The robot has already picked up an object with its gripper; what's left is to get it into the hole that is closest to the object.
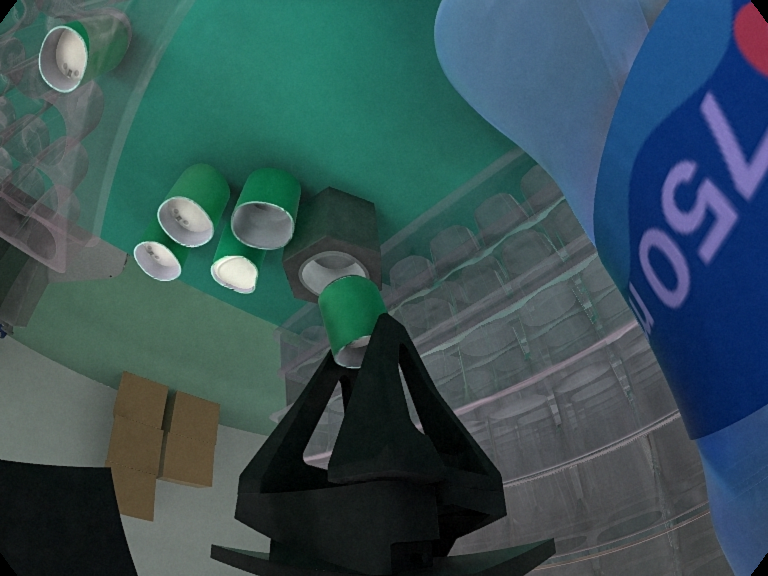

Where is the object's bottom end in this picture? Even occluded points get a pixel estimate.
x=346, y=290
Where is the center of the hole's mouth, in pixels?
x=334, y=277
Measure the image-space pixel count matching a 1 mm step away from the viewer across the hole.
1.3
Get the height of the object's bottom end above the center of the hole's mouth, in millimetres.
7.7 mm
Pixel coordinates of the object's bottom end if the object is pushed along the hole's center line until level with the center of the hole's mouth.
x=346, y=278
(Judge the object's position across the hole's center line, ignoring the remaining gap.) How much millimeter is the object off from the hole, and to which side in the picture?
6.1 mm to the right
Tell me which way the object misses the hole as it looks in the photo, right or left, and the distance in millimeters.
Right, 6.1 millimeters
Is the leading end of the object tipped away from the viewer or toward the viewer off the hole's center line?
Toward
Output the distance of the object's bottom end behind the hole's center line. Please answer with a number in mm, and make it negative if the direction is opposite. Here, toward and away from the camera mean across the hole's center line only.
1.0
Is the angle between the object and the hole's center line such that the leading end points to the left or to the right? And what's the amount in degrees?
Left, 14°
